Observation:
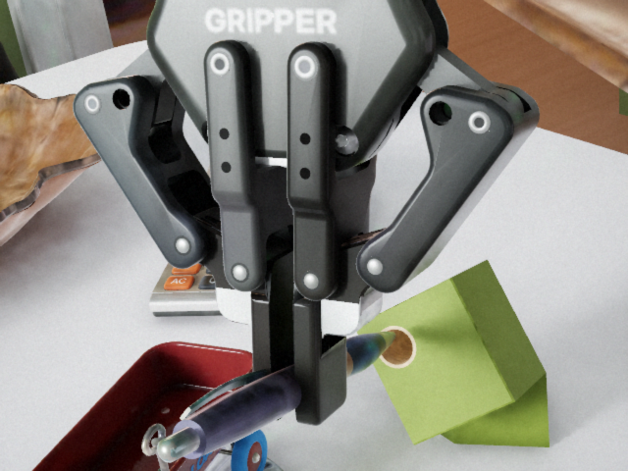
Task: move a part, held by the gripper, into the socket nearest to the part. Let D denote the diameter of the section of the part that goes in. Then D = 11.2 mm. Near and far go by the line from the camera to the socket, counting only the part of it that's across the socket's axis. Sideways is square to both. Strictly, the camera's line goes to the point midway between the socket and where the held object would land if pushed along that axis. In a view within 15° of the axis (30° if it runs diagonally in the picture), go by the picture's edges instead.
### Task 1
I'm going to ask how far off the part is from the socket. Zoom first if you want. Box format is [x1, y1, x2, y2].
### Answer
[350, 280, 460, 390]
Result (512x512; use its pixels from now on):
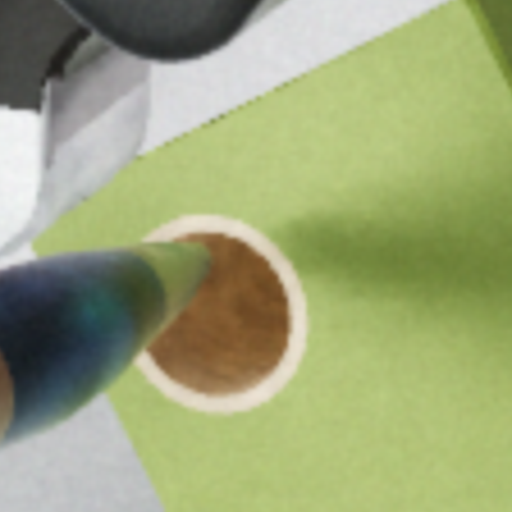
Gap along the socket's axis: 7.6 mm
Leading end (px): [197, 259]
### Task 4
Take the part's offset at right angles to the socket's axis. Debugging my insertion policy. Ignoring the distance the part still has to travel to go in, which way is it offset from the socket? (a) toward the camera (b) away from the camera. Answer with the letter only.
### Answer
a
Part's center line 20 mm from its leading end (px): [89, 314]
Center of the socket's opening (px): [212, 314]
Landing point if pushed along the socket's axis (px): [235, 238]
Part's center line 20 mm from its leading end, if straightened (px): [90, 319]
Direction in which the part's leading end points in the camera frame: [0.44, -0.12, 0.89]
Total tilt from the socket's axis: 1 degree
